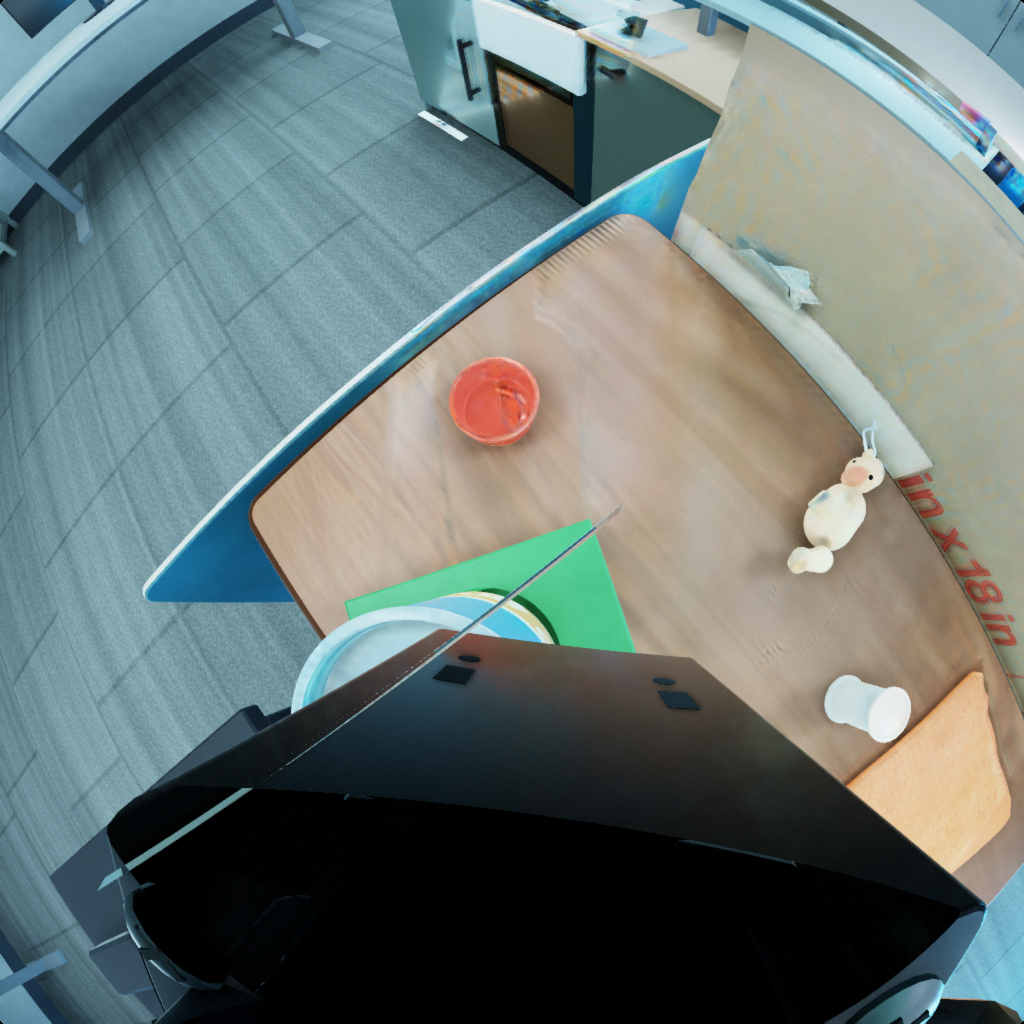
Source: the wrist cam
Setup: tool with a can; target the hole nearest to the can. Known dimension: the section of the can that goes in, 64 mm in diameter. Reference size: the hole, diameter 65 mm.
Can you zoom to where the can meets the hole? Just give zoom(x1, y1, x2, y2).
zoom(330, 550, 620, 840)
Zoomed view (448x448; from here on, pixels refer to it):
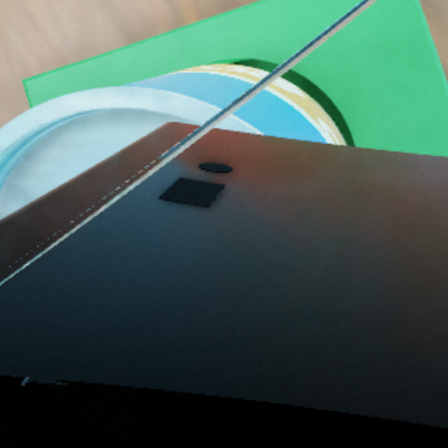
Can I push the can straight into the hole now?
Not yet. Swing the can's tail end 3° toward the top of the picture, pivoting on its leading end. Move the can 1.0 mm toward the top of the picture. Then guide it straight in.
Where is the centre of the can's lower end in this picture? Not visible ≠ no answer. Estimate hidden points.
(225,193)
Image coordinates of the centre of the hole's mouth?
(241,173)
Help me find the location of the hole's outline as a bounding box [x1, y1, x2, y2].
[129, 58, 358, 284]
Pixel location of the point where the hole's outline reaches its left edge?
(129,169)
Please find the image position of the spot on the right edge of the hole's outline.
(358,174)
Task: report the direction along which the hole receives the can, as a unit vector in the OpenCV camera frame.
[0.10, 0.16, 0.98]
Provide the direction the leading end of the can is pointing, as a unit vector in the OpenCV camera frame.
[0.10, 0.10, 0.99]
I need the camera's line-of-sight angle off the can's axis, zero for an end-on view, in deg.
16
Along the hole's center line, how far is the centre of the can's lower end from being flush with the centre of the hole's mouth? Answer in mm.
Hard to tell when looking along the axis: probably 12 to 34 mm. A look from the side would settle it.
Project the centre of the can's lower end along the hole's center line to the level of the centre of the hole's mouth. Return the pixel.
(241,177)
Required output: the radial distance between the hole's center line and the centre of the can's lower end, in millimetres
1.0
